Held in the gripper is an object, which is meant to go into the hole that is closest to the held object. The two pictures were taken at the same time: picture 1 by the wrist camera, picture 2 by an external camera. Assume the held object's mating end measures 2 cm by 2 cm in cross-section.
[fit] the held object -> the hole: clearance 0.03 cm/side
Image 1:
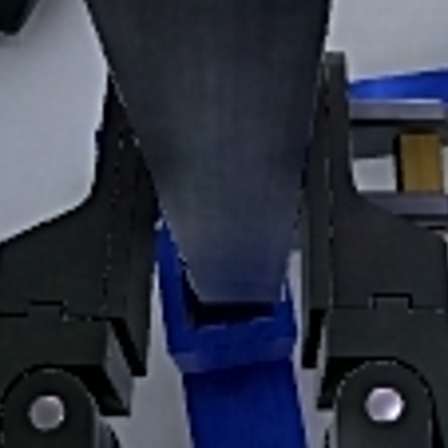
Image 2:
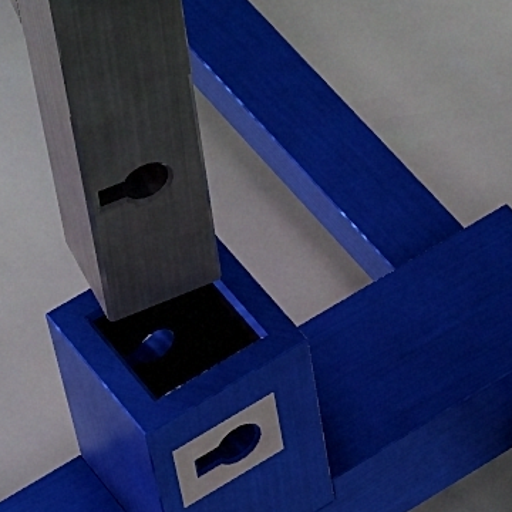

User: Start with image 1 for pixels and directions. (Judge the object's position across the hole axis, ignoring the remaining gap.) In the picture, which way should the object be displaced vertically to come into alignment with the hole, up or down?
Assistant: Down
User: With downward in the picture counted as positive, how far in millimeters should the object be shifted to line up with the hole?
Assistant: +1.9 mm
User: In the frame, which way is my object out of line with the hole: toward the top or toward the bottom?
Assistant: top
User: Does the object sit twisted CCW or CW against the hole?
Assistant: It sits twisted 9° CW.
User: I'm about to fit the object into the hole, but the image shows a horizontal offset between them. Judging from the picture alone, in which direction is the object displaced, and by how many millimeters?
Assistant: Right, 4.4 mm.
